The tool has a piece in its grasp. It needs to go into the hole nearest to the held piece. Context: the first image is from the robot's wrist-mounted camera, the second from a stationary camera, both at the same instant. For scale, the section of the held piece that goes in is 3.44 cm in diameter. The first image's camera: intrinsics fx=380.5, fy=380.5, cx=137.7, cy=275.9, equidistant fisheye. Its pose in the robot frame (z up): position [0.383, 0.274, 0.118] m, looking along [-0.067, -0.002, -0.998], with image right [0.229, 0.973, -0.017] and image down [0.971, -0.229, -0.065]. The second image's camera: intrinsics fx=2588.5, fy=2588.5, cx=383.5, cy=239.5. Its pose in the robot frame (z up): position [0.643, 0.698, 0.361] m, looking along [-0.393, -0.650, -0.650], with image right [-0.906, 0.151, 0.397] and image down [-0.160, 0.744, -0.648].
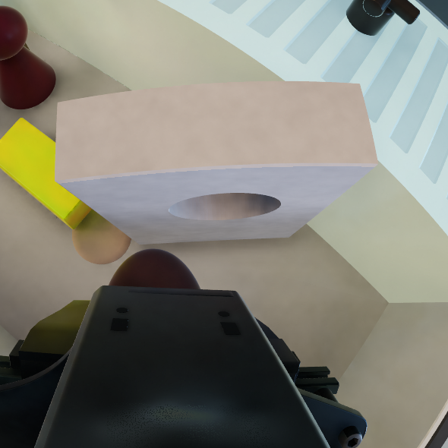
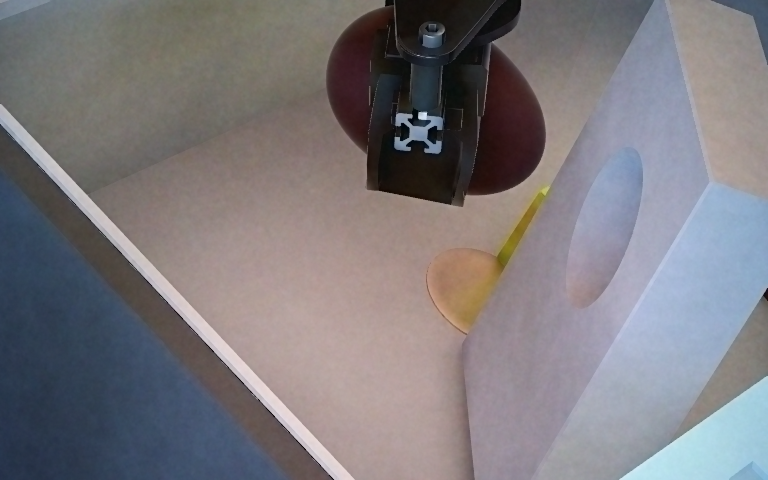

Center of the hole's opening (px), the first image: (225, 208)
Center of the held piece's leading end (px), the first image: (151, 251)
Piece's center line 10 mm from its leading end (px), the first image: (152, 276)
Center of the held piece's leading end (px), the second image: (532, 163)
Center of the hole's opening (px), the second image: (603, 227)
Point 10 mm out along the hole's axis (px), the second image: (565, 214)
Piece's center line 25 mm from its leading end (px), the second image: (453, 113)
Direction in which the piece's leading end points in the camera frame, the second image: [0.78, 0.46, 0.41]
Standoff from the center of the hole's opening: 0.0132 m
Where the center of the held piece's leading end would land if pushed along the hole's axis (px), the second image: (581, 180)
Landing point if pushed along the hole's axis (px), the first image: (150, 216)

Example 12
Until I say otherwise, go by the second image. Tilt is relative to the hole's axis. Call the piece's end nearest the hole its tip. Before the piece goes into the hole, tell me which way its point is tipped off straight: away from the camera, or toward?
Away

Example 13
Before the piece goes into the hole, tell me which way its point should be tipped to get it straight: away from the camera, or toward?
Toward

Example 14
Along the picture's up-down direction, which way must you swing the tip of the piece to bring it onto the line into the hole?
Upward

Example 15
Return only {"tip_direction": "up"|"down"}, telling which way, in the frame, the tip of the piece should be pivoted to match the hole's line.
{"tip_direction": "up"}

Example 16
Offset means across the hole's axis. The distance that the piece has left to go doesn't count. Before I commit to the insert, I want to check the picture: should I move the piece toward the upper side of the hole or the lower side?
Move it toward the lower side in the picture.

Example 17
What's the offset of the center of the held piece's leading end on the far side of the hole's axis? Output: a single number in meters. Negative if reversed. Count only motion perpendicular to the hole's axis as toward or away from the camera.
+0.0267

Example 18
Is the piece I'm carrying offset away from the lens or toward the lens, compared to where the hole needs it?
It's offset away from the lens.

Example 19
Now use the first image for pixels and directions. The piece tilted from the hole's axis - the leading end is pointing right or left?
Left
